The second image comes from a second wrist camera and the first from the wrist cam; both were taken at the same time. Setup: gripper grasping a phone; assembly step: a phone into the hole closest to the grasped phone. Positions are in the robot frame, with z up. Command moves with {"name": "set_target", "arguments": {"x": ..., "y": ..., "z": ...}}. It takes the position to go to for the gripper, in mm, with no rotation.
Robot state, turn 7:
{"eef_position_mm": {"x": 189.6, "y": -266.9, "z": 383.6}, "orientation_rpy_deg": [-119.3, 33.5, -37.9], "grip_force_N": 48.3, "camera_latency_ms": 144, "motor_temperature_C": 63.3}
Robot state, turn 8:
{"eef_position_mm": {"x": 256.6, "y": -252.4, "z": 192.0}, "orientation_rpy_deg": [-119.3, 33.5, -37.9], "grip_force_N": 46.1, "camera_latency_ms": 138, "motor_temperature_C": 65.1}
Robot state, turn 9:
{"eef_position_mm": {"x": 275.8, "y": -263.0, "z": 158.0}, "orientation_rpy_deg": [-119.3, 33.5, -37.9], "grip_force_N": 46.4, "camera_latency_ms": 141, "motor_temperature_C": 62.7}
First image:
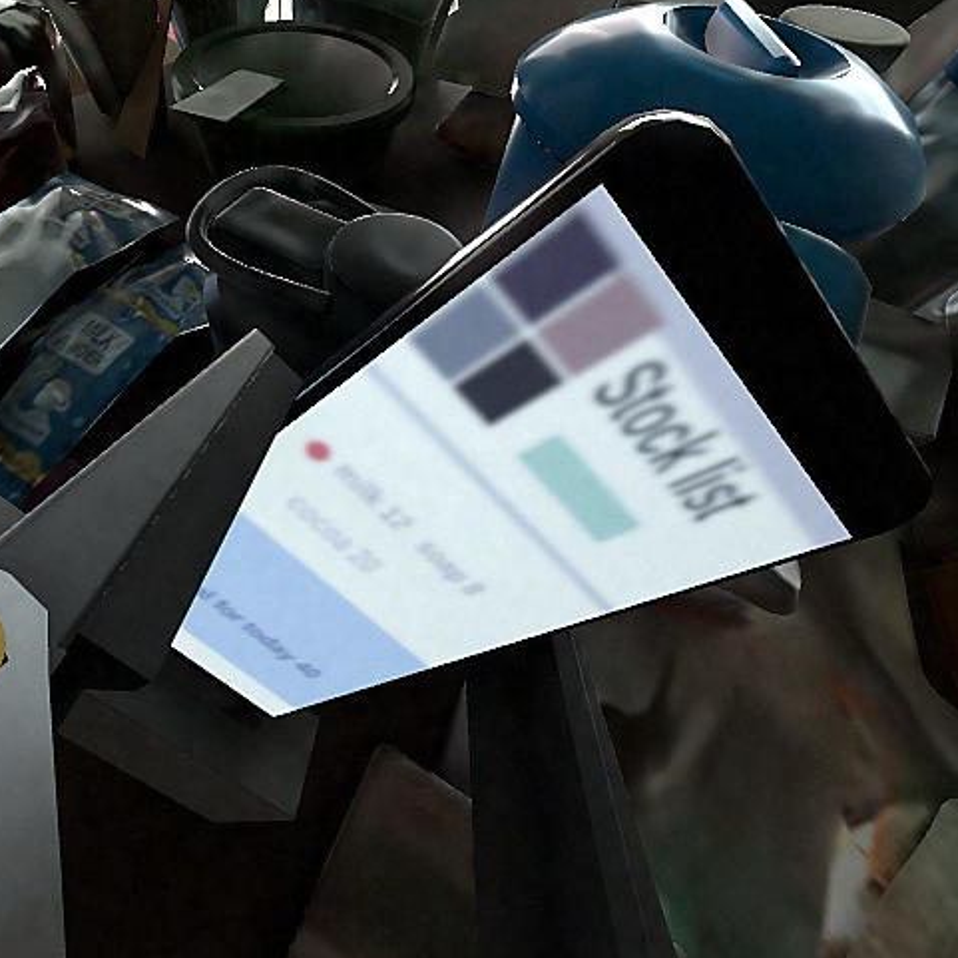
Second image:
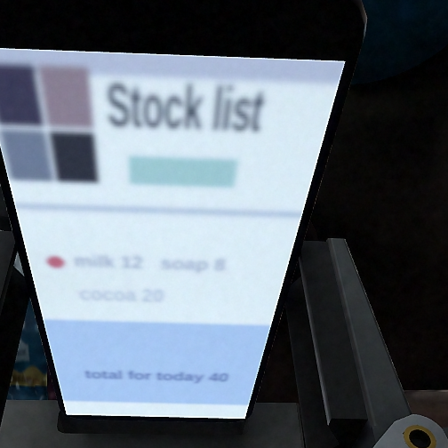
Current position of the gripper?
{"x": 275.8, "y": -263.0, "z": 158.0}
